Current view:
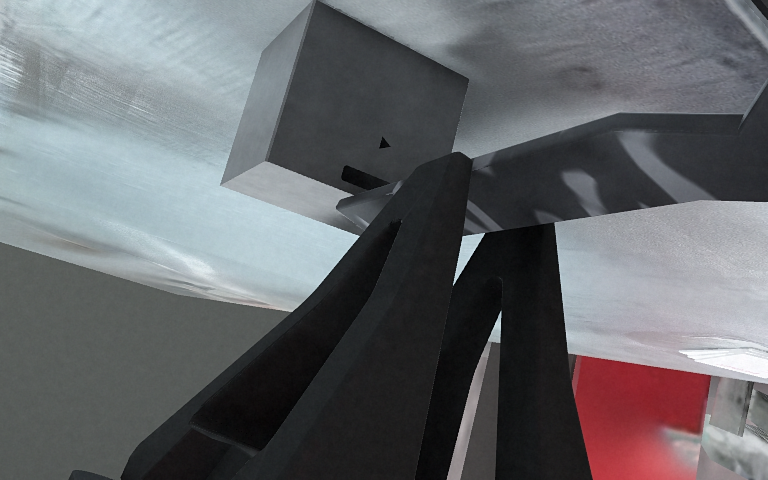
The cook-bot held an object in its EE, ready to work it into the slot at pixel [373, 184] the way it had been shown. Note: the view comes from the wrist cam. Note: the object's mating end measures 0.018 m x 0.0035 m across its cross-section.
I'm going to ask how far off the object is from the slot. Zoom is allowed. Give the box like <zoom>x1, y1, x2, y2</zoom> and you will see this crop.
<zoom>260, 80, 540, 360</zoom>
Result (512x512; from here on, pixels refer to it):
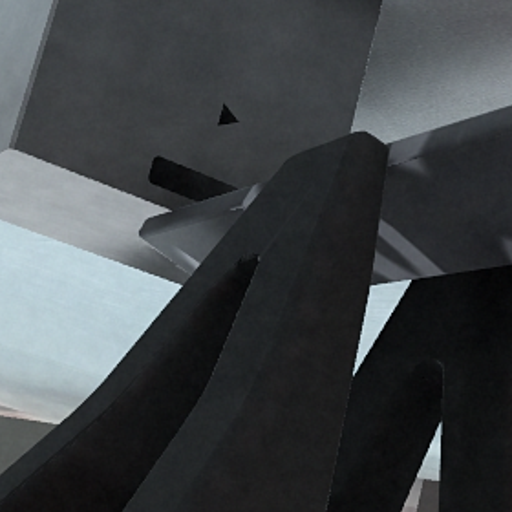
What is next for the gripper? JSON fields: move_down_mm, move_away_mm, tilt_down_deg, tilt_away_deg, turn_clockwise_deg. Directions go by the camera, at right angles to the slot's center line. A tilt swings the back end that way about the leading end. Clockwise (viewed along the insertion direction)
{"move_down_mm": -9.4, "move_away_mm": 8.0, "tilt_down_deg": 1, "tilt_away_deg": 0, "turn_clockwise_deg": -16}
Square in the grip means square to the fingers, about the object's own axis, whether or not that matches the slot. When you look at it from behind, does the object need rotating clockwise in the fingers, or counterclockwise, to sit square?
counterclockwise
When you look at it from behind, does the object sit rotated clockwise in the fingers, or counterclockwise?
clockwise
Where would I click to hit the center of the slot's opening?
(207, 190)
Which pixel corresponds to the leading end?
(192, 262)
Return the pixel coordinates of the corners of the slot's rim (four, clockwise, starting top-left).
(154, 154), (264, 199), (257, 225), (146, 181)
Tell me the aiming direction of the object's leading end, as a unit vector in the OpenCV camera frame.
[-0.46, 0.08, 0.88]
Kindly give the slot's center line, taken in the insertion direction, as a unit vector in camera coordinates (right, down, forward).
[-0.47, 0.07, 0.88]
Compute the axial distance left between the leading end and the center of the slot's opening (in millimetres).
5.5
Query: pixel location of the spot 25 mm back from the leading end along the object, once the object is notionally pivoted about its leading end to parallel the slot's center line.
(284, 244)
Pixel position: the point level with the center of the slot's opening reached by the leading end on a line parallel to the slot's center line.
(175, 266)
